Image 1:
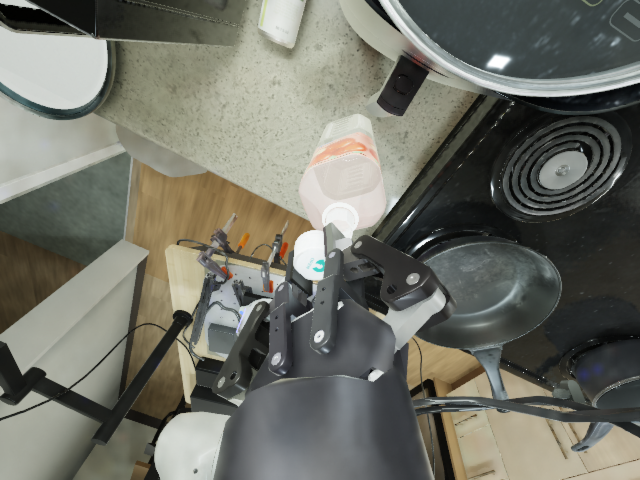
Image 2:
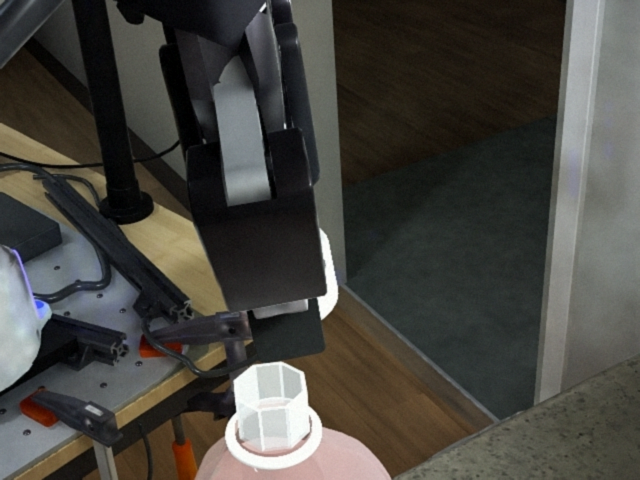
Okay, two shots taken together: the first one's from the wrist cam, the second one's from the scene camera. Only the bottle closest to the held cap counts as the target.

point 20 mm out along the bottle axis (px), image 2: [265, 337]
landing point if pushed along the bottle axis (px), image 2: [295, 357]
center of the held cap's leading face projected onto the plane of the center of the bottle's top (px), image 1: [319, 230]

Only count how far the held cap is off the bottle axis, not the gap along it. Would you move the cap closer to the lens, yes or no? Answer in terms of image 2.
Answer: Yes

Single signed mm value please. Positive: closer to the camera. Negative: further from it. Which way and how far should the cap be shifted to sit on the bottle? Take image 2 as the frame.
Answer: 13.2
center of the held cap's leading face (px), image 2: [291, 297]
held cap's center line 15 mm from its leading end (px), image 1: [315, 258]
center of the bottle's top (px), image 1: [338, 231]
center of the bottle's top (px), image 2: [270, 385]
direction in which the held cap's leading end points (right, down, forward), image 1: [-0.02, -0.54, 0.84]

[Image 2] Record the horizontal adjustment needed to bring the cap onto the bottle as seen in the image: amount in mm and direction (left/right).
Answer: 9.4 mm left

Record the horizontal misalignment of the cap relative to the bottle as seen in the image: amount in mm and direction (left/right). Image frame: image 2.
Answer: 9.4 mm right
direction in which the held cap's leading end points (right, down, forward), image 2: [0.11, 0.77, 0.63]
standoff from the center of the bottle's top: 25.0 mm
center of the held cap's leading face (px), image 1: [315, 247]
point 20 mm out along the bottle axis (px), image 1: [336, 244]

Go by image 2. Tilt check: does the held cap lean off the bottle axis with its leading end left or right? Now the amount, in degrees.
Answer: 4° right

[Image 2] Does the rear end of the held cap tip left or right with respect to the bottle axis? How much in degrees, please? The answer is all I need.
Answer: 4° left

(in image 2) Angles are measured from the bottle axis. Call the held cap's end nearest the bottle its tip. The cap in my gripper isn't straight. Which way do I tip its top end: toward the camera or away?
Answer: Away from the camera.

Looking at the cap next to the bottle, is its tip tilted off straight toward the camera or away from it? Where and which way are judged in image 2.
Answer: Its tip is tilted off away from the camera.
